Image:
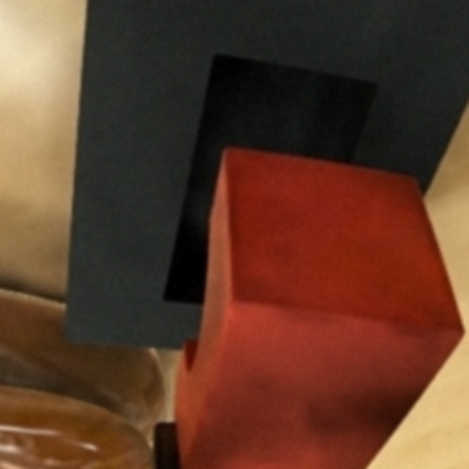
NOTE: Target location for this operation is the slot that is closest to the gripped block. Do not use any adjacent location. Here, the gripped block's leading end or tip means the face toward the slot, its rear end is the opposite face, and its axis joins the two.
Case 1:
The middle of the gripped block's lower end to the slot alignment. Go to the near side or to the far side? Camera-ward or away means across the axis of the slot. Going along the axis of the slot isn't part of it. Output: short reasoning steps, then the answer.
Leading end at [278, 294], slot at [259, 202]
Gap along the axis ≈ 28.5 mm
Pushed straight in, it lands at [261, 212]
Its miss has a component of 10.2 px to the far side
Scale that way ≈ 3.14 px/mm
Offset = 10.2 / 3.14 = 3.2 mm
Final answer: Near side
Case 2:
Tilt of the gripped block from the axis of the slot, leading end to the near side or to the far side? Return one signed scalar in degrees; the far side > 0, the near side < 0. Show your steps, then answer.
If it were straight, the gripped block would be seen about 47° from end-on
It's seen about 48° from end-on
Its rear end leans 48 - 47 = 1° to the far side, so its leading end points to the near side
Final answer: -1
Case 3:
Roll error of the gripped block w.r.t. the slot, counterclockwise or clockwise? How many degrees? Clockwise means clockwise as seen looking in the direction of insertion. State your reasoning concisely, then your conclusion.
Across its leading end, its midline runs from [195, 285] to [356, 304]
Matched to the slot, that would run from [196, 282] to [355, 306]
So it's rolled about 3° counterclockwise
Final answer: Counterclockwise, 3 deg
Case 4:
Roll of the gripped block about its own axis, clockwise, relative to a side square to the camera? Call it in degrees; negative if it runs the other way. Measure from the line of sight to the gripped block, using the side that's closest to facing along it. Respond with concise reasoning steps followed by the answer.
Across its leading end, its midline runs from [195, 285] to [356, 304]
Square to the camera, that would run from [196, 301] to [360, 287]
So it's rolled about 17° clockwise
Final answer: +17
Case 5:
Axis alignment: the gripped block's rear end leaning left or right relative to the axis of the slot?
Left
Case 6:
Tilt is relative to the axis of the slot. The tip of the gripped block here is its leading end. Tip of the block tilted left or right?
Right
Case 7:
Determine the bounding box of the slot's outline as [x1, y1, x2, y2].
[162, 53, 379, 313]
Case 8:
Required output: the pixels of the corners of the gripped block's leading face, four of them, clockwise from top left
[224, 144], [416, 175], [310, 395], [175, 382]
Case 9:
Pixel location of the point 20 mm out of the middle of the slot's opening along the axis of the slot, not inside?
[271, 257]
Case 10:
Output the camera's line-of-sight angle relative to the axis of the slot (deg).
39 deg
